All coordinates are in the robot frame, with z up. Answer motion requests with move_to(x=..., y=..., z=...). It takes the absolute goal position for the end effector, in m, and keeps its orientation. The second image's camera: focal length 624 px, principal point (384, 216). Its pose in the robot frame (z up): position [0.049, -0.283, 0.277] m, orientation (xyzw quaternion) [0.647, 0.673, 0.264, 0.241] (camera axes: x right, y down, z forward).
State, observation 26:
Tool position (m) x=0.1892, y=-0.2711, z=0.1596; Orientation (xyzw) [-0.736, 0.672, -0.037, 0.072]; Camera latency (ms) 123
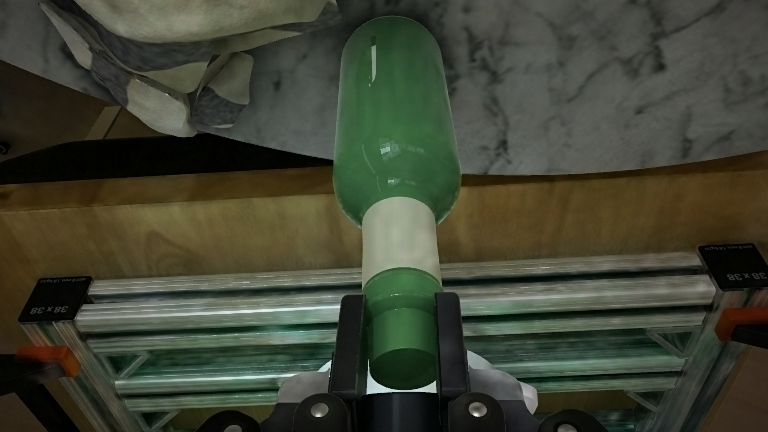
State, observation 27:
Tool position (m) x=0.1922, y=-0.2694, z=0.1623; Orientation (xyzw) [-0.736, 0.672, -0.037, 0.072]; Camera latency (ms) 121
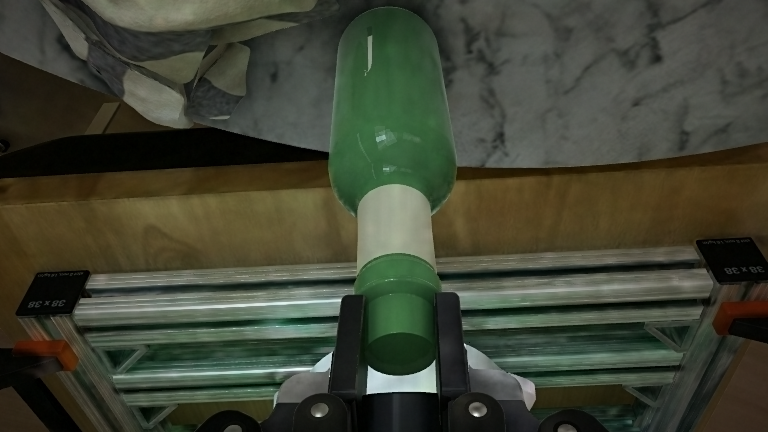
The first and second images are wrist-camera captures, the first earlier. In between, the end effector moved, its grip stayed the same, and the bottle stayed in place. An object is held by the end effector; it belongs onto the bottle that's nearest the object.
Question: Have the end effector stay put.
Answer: move_to(x=0.1922, y=-0.2694, z=0.1623)

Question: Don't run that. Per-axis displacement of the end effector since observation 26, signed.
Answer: x=0.0030, y=0.0017, z=0.0027
